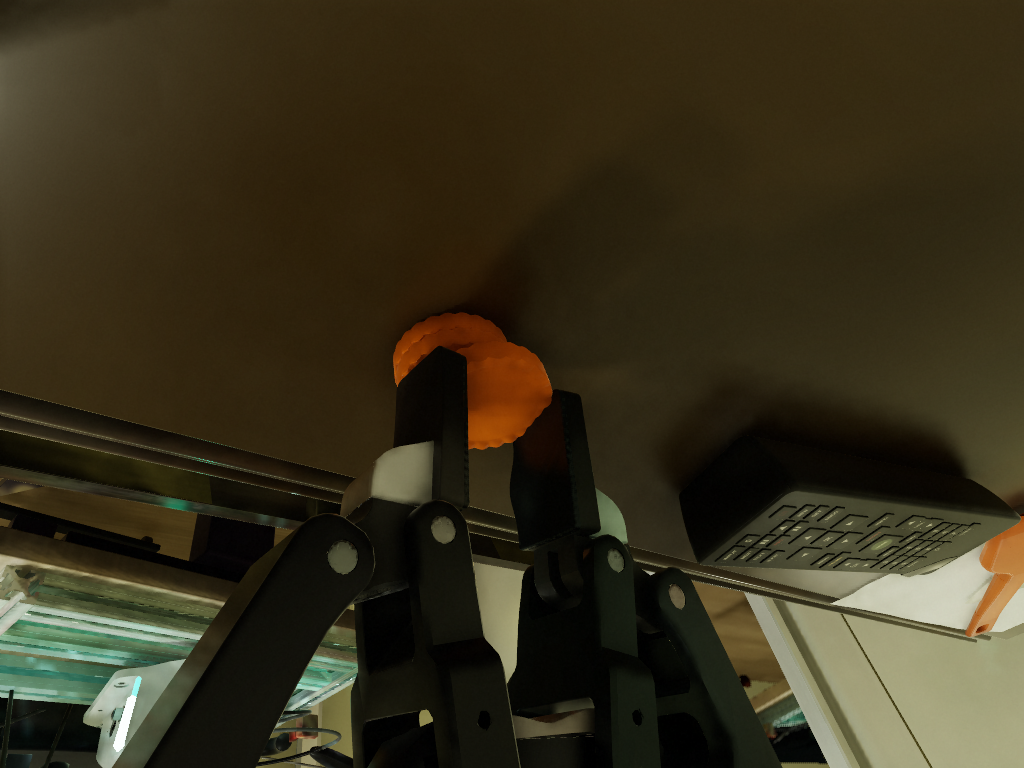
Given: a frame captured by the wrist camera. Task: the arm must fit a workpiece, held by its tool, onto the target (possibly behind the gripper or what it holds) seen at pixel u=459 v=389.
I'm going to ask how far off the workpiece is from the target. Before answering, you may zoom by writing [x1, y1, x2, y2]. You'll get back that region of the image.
[300, 260, 570, 530]
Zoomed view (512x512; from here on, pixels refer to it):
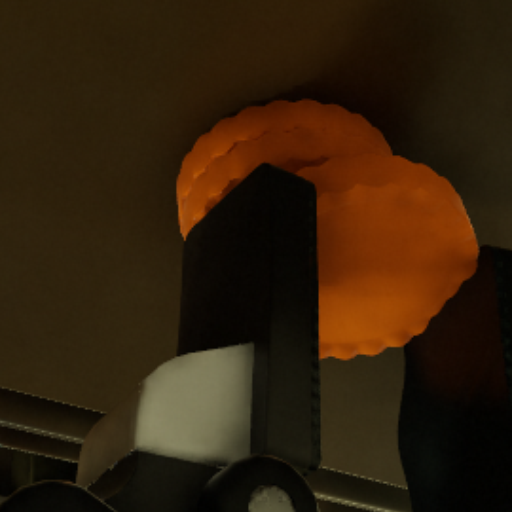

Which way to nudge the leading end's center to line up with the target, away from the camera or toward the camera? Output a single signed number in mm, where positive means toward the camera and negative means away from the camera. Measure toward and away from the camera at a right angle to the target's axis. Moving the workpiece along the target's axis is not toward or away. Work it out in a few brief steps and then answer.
Leading end at (350,244), target at (303,246)
Gap along the axis ≈ 3.8 mm
Pushed straight on, it lands at (346,224)
Its miss has a component of 12.4 px toward the camera
Scale that way ≈ 4.99 px/mm
Offset = 12.4 / 4.99 = 2.5 mm
=> -2.5

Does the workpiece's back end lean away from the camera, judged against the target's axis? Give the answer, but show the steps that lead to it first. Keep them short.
Leading end at (350,244)
10 mm back along its center line: (365,298)
If it were straight, that would be at (363,300)
The difference has a component of 1.8 px toward the camera
At about 4.98 px/mm, that's 1.8 / 4.98 = 0.4 mm
Its back end leans asin(0.4 / 10) = 2° that way, so its leading end points away from the camera
=> No

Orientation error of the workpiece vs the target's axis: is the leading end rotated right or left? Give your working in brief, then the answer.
Leading end at (350,244)
10 mm back along its center line: (365,298)
If it were straight, that would be at (363,300)
The difference has a component of 2.6 px right
At about 7.79 px/mm, that's 2.6 / 7.79 = 0.3 mm
Its back end leans asin(0.3 / 10) = 2° that way, so its leading end points left
=> Left

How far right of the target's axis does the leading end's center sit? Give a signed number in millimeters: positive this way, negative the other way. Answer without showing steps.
+6.4

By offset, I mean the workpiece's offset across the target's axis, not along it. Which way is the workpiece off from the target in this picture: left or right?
right

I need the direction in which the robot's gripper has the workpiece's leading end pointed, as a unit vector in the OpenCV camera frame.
[-0.22, -0.68, 0.70]
